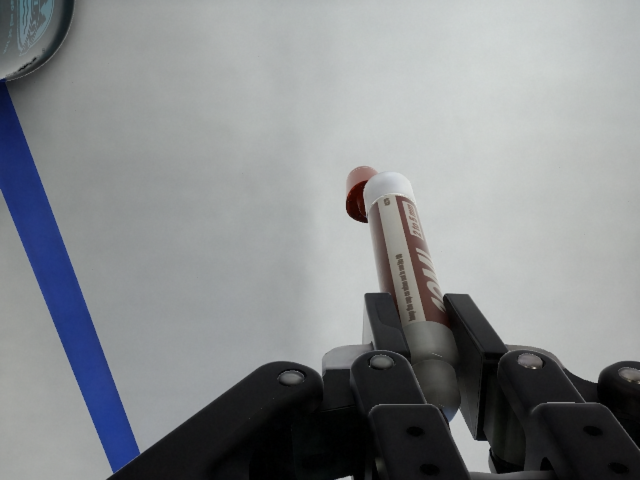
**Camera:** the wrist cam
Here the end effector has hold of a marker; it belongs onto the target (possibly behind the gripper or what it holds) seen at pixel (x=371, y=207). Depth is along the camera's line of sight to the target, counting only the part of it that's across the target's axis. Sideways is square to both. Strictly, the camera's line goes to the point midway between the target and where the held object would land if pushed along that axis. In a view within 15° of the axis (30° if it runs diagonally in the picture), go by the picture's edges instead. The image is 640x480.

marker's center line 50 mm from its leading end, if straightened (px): (411, 253)
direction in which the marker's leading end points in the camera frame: [-0.02, -0.55, 0.83]
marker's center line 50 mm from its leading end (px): (406, 274)
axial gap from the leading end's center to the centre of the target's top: 8.5 mm
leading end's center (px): (387, 192)

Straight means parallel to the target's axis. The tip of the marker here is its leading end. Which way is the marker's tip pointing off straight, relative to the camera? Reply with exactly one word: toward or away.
toward

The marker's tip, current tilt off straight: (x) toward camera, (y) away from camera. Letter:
x

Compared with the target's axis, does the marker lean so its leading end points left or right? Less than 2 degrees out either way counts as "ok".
right

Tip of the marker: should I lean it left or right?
Left.

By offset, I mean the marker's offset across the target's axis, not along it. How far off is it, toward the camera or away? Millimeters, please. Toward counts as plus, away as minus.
+7.1 mm

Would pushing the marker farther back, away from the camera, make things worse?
No
